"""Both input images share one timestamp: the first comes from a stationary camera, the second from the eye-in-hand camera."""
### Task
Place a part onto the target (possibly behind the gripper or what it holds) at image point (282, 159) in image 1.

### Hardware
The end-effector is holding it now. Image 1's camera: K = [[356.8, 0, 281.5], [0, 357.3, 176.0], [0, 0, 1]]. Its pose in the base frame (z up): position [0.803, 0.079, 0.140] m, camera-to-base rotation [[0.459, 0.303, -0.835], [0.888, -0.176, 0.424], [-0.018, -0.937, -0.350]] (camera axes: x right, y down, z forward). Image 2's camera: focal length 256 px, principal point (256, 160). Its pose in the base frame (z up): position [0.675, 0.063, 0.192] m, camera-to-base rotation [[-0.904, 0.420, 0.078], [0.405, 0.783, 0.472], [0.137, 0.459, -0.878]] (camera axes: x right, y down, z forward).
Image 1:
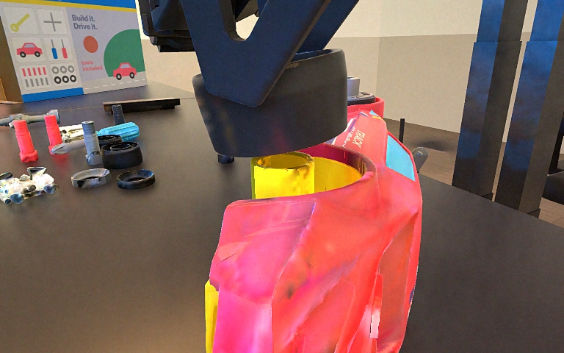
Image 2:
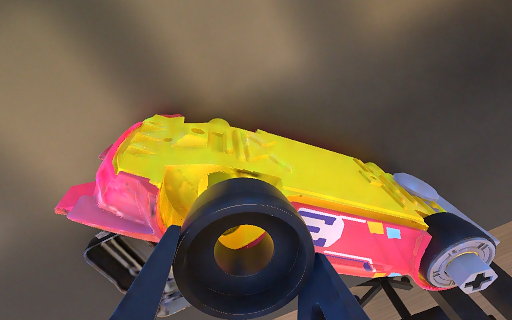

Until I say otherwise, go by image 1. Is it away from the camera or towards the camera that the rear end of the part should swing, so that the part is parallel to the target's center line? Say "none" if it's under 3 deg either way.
none
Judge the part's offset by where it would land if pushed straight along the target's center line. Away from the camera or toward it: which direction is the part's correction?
Toward the camera.
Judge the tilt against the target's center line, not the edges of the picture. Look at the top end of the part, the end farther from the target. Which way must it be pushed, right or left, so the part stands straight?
Right
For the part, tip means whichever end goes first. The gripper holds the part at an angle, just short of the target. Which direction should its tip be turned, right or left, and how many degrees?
Left, 9 degrees
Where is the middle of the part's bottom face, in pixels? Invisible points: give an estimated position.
(280, 134)
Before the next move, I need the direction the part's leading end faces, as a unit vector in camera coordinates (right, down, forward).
[0.17, 0.92, 0.36]
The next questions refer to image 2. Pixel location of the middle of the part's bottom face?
(241, 227)
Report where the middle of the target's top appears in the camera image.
(219, 219)
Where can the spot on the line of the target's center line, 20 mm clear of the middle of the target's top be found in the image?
(220, 256)
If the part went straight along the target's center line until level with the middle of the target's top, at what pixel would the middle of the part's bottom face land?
(239, 217)
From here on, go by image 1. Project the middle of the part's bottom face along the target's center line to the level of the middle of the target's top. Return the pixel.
(280, 151)
